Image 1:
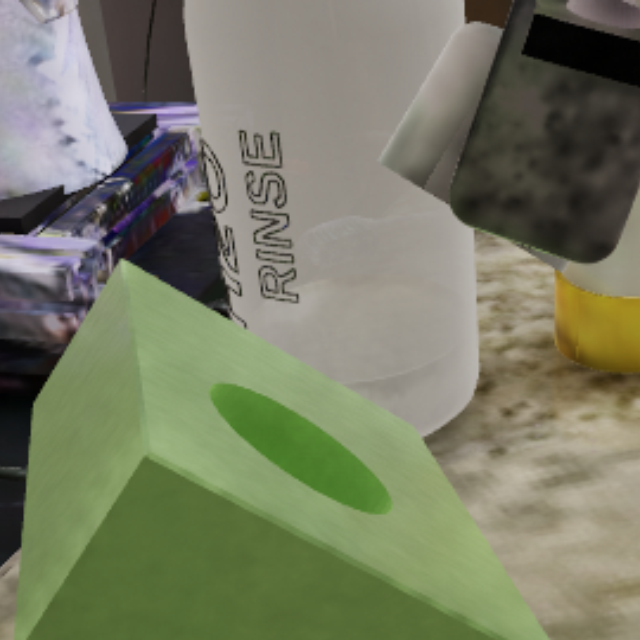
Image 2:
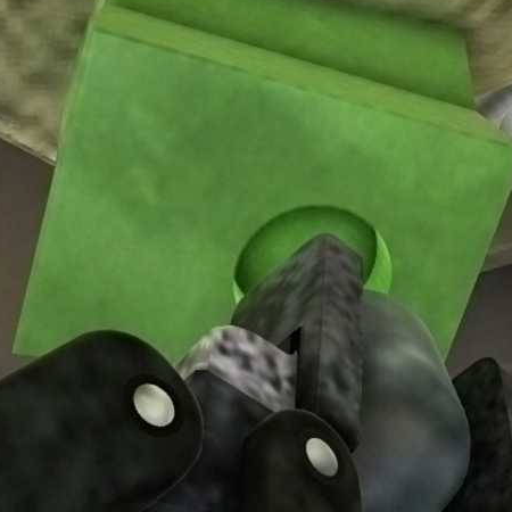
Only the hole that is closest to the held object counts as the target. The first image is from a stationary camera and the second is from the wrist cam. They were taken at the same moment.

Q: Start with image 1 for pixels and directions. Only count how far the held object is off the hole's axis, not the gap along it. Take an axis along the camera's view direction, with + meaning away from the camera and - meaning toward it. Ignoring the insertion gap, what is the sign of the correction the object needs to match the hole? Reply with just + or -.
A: -
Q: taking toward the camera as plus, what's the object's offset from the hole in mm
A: -2.8 mm
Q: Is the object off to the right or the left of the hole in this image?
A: The right
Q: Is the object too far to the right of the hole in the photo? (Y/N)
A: Y
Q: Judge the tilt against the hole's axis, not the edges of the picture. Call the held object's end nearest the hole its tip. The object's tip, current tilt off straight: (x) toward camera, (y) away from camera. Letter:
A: x
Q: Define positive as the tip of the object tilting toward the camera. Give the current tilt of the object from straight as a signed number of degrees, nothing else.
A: 2
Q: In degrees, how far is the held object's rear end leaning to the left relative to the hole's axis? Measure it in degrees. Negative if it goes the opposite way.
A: 3
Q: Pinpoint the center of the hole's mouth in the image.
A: (302, 446)
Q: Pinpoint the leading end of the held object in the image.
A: (469, 217)
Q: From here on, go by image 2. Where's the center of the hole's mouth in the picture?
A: (313, 279)
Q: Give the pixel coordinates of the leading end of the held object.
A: (342, 375)
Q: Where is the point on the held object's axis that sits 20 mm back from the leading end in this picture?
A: (360, 456)
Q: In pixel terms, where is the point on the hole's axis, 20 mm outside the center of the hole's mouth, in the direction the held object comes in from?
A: (329, 326)
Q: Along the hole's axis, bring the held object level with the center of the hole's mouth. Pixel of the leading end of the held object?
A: (306, 267)
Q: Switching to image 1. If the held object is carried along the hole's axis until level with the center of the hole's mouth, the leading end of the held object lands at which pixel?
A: (311, 447)
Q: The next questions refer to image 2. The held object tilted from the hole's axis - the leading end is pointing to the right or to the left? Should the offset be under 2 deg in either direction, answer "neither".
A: right
